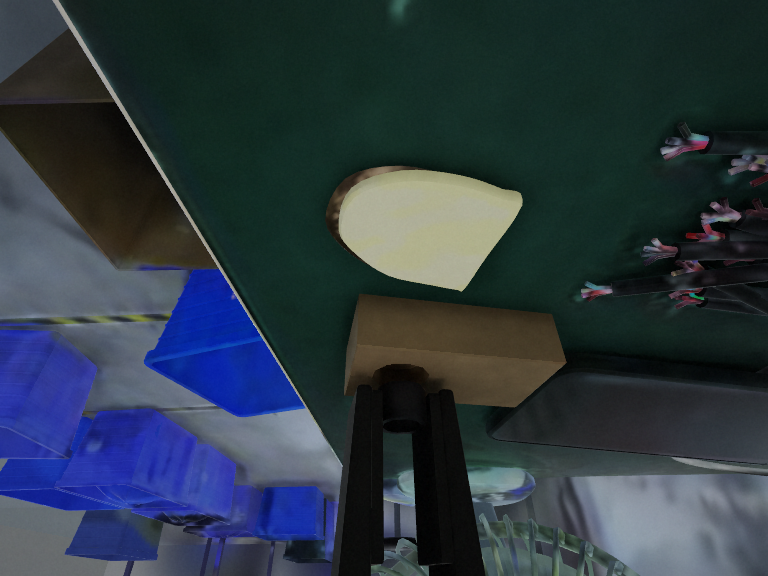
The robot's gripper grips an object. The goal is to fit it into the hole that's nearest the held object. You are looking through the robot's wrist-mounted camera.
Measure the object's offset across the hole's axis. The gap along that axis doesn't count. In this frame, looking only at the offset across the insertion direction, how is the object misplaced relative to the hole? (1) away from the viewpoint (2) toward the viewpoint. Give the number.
1
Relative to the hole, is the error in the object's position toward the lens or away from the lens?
Away from the lens
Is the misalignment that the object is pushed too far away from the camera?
Yes
